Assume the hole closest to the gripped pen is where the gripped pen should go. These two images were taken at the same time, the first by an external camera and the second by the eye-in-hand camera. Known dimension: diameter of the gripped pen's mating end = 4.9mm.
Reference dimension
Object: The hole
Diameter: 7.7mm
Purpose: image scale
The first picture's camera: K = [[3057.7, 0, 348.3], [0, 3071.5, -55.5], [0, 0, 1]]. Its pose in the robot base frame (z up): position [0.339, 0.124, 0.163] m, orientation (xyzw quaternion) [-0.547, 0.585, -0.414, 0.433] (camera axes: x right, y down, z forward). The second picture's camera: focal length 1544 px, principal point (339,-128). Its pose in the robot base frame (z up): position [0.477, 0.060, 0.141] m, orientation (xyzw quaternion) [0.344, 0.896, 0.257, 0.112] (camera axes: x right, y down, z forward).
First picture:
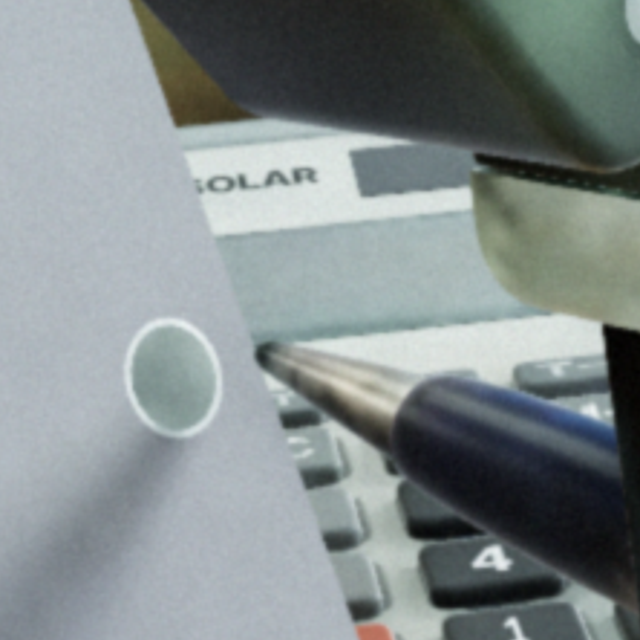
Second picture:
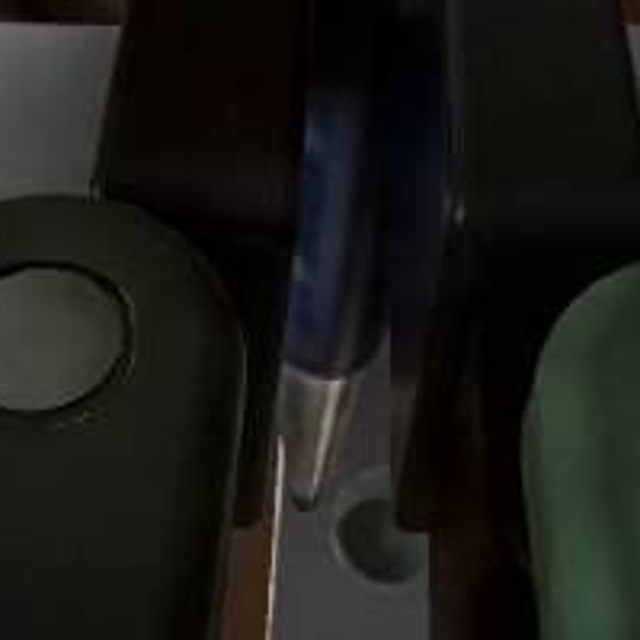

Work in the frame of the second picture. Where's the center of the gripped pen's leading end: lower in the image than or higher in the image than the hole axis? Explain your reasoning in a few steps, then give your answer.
Leading end at (303,507), hole at (388,527)
Gap along the axis ≈ 2.5 mm
Pushed straight in, it lands at (303,513)
Its miss has a component of 13.3 px up in the image
Scale that way ≈ 14.56 px/mm
Offset = 13.3 / 14.56 = 0.9 mm
Answer: higher
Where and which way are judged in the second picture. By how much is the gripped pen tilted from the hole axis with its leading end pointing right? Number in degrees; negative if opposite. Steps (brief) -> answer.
Leading end at (303,507)
30 mm back along its center line: (343,193)
If it were straight, that would be at (309,406)
The difference has a component of 34.3 px right
At about 16.91 px/mm, that's 34.3 / 16.91 = 2.0 mm
Its tail end leans asin(2.0 / 30) = 4° that way, so its leading end points left
Answer: -4
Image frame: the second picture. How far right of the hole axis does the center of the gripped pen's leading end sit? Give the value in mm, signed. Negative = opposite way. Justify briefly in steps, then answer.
Leading end at (303,507), hole at (388,527)
Gap along the axis ≈ 2.5 mm
Pushed straight in, it lands at (303,513)
Its miss has a component of 85.5 px left
Scale that way ≈ 13.6 px/mm
Offset = 85.5 / 13.6 = 6.3 mm
Answer: -6.3
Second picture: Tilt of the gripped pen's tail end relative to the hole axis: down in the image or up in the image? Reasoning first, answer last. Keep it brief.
Leading end at (303,507)
30 mm back along its center line: (343,193)
If it were straight, that would be at (309,406)
The difference has a component of 230.2 px up in the image
At about 16.77 px/mm, that's 230.2 / 16.77 = 13.7 mm
Its tail end leans asin(13.7 / 30) = 27° that way, so its leading end points down in the image
Answer: up
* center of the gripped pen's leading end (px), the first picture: (259,351)
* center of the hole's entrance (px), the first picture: (173,377)
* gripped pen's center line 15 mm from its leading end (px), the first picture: (403,415)
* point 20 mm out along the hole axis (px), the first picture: (348,330)
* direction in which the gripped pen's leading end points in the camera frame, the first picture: [-0.69, -0.21, 0.69]
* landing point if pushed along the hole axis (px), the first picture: (238,357)
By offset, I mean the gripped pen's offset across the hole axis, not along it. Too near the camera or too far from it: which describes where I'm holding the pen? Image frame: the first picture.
Too far from it.
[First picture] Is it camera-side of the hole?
No.
